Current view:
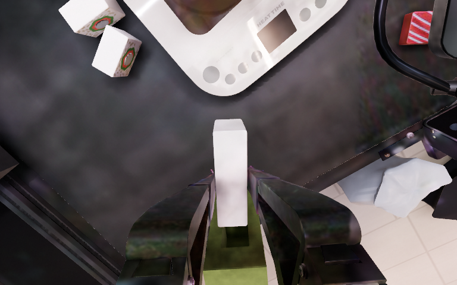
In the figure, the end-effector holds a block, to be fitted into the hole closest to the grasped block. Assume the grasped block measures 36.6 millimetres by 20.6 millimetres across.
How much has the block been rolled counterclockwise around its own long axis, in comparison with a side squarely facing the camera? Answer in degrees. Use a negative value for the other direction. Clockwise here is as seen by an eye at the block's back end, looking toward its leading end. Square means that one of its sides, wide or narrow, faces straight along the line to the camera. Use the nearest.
1.3
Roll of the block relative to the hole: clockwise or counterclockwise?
counterclockwise
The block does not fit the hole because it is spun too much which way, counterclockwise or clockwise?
counterclockwise
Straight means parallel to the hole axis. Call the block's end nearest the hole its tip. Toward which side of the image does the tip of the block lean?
Left
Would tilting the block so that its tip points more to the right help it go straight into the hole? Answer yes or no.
yes
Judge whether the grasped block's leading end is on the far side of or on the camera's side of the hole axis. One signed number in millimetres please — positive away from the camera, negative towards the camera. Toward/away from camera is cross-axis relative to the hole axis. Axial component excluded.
-5.5
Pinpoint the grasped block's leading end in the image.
(231, 211)
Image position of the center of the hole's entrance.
(235, 229)
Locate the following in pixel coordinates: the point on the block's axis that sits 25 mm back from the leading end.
(230, 181)
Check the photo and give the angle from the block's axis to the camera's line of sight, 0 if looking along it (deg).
55.2
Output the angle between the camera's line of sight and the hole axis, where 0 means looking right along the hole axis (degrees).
49.1
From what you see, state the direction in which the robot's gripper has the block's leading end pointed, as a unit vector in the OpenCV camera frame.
[0.03, 0.96, 0.29]
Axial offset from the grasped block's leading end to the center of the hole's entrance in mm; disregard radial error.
22.3 mm
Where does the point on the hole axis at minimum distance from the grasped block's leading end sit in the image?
(232, 206)
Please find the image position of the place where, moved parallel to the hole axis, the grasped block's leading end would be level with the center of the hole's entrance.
(234, 234)
